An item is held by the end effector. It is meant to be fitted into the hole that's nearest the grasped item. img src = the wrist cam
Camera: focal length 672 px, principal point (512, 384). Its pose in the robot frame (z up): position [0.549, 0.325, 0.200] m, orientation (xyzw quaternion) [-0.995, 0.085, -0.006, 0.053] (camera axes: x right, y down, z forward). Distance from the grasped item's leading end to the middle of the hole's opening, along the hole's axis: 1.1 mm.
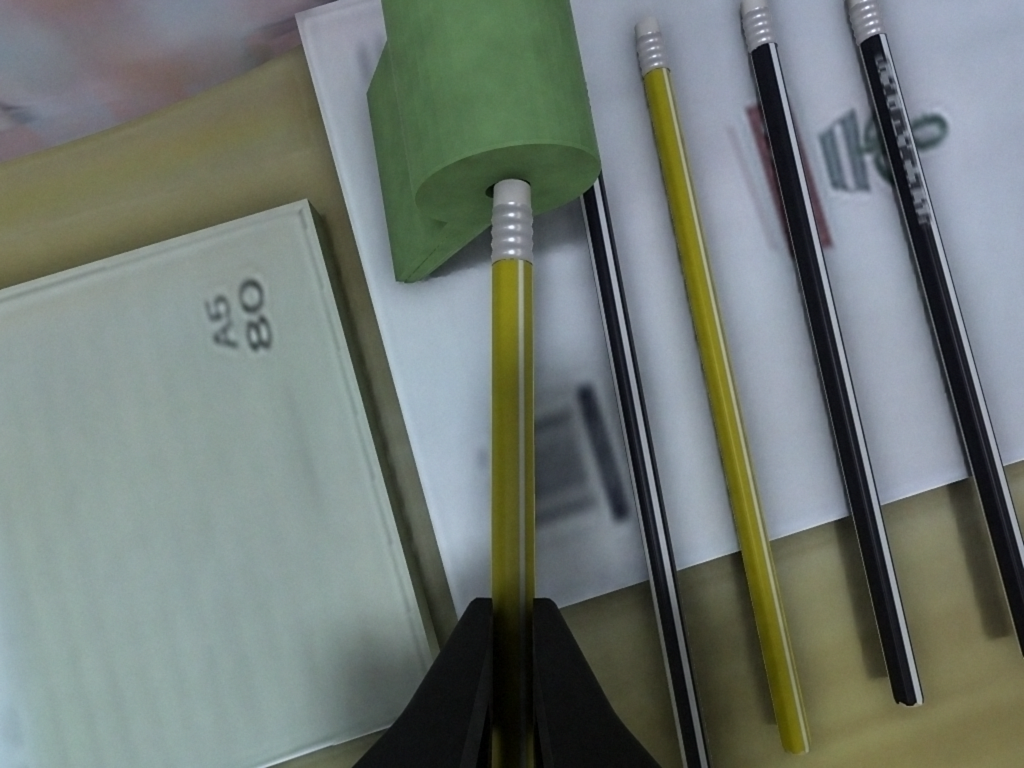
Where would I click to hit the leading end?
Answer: (512, 184)
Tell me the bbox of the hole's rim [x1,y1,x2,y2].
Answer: [485, 178, 530, 198]
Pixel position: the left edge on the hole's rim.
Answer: (485, 193)
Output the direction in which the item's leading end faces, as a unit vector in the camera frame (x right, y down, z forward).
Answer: [0.00, -0.99, 0.17]
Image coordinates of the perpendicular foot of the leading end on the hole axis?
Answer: (508, 194)
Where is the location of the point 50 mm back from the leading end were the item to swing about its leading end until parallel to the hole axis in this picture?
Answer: (561, 460)
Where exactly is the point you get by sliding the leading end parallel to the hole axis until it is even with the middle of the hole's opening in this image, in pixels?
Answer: (511, 179)
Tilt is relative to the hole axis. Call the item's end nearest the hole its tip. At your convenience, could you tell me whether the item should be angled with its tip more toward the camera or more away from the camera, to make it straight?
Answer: Toward
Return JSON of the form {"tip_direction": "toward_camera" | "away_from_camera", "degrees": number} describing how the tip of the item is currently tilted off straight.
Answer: {"tip_direction": "away_from_camera", "degrees": 4}
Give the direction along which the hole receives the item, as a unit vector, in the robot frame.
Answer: [0.00, 1.00, 0.00]
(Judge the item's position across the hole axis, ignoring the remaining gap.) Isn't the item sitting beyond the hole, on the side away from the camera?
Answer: No
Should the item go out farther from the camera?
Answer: Yes
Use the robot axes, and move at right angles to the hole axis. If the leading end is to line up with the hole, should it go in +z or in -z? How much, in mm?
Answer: -z, 4 mm
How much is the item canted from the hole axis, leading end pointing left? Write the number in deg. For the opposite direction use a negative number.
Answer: -9
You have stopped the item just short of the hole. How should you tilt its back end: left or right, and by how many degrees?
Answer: Right, 9°
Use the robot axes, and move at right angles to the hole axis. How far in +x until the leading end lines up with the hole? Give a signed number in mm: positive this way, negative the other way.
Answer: -1
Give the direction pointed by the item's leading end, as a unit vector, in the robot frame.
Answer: [0.17, 0.98, -0.06]
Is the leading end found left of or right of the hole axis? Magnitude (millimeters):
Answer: right, 1 mm
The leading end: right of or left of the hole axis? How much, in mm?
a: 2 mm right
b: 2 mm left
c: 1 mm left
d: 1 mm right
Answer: d
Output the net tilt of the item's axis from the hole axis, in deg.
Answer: 10°
